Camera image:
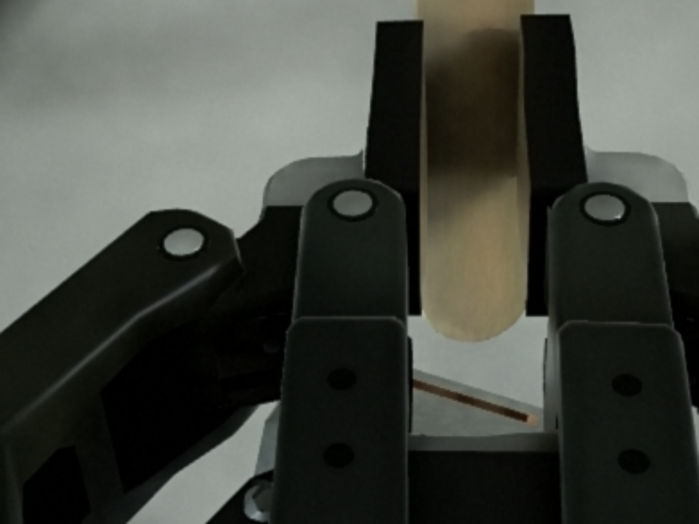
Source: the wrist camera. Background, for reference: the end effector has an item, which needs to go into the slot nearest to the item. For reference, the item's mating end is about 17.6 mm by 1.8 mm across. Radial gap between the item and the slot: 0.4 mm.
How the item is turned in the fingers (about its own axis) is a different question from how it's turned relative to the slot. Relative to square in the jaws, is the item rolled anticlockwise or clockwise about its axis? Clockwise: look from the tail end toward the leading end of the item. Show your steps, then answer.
Across its leading end, its midline runs from (444, 343) to (505, 336)
Square in the fingers, that would run from (443, 339) to (506, 339)
So it's rolled about 13° anticlockwise
Answer: Anticlockwise
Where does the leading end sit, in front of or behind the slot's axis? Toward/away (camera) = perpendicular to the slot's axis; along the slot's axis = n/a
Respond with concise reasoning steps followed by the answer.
Leading end at (475, 339), slot at (468, 400)
Gap along the axis ≈ 4.8 mm
Pushed straight in, it lands at (468, 366)
Its miss has a component of 32.6 px away from the viewer
Scale that way ≈ 2.98 px/mm
Offset = 32.6 / 2.98 = 10.9 mm
Answer: Behind
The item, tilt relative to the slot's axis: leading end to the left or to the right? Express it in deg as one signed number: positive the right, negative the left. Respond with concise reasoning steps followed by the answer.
Leading end at (475, 339)
50 mm back along its center line: (474, 32)
If it were straight, that would be at (557, 33)
The difference has a component of 79.2 px to the left
At about 7.09 px/mm, that's 79.2 / 7.09 = 11.2 mm
Its tail end leans asin(11.2 / 50) = 13° that way, so its leading end points to the right
Answer: 13
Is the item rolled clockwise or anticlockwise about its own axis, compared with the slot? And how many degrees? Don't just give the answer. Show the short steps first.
Across its leading end, its midline runs from (444, 343) to (505, 336)
Matched to the slot, that would run from (444, 336) to (506, 342)
So it's rolled about 24° anticlockwise
Answer: Anticlockwise, 24 deg
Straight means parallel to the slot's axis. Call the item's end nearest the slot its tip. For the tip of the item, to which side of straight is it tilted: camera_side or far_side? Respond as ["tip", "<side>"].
["tip", "far_side"]
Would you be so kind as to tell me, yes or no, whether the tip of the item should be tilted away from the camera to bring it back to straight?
No
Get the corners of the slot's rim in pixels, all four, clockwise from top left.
(411, 378), (528, 414), (526, 422), (407, 386)
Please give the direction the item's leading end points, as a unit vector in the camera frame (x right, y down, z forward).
[0.04, 0.90, 0.44]
